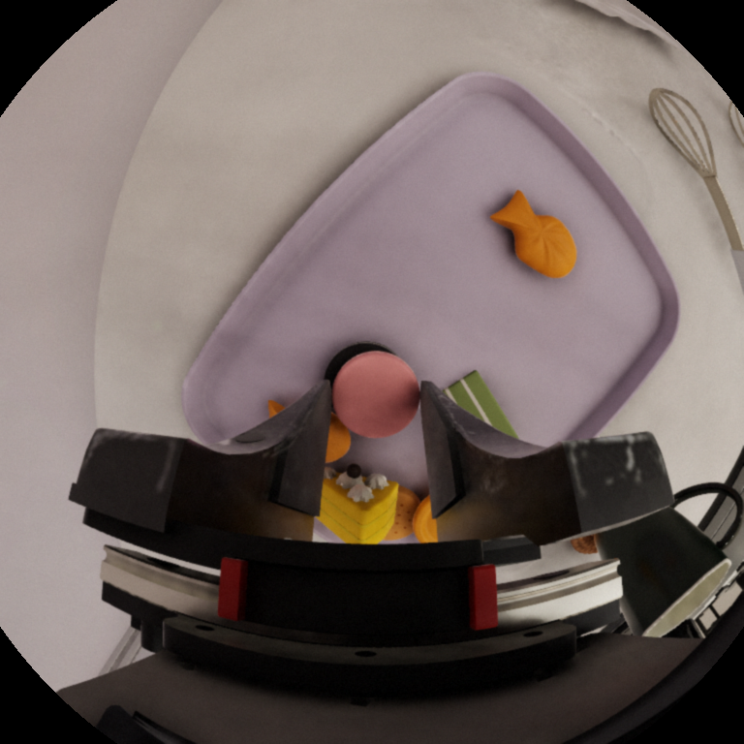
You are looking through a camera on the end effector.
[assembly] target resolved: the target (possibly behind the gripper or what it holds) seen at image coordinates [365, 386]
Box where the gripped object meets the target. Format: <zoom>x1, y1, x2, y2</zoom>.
<zoom>280, 290, 470, 480</zoom>
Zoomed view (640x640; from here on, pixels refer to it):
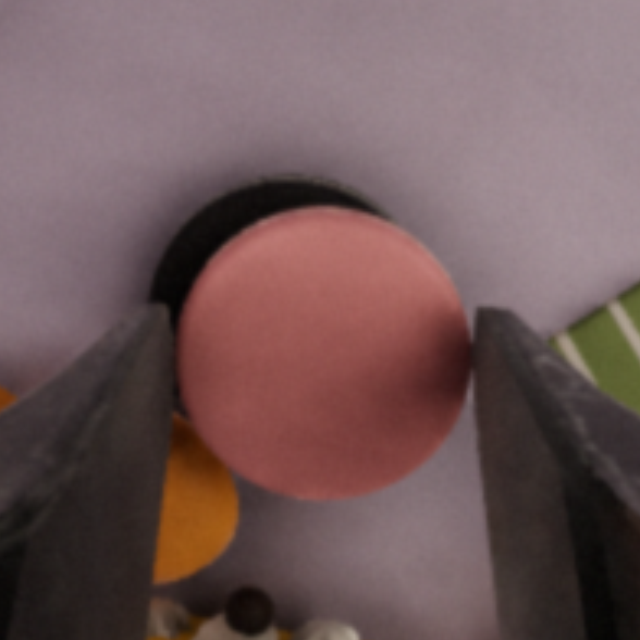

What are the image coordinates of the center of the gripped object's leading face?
(324, 345)

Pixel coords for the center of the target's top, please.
(287, 328)

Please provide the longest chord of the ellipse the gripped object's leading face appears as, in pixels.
280 px

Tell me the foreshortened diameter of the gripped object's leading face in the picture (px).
269 px

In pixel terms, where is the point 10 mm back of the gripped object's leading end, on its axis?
(322, 363)

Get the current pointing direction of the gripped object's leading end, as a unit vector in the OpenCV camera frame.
[0.03, -0.20, 0.98]

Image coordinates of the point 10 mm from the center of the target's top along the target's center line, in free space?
(282, 348)

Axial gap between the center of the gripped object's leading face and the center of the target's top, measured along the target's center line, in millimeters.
5 mm

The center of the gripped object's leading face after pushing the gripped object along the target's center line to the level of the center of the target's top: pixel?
(325, 335)

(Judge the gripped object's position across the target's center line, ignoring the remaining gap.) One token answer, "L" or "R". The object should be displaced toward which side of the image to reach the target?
L

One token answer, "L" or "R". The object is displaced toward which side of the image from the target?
R

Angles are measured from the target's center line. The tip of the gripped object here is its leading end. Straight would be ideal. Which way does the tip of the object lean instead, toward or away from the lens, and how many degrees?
Away from the lens, 4°

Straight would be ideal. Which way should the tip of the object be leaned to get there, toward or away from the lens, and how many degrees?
Toward the lens, 4°
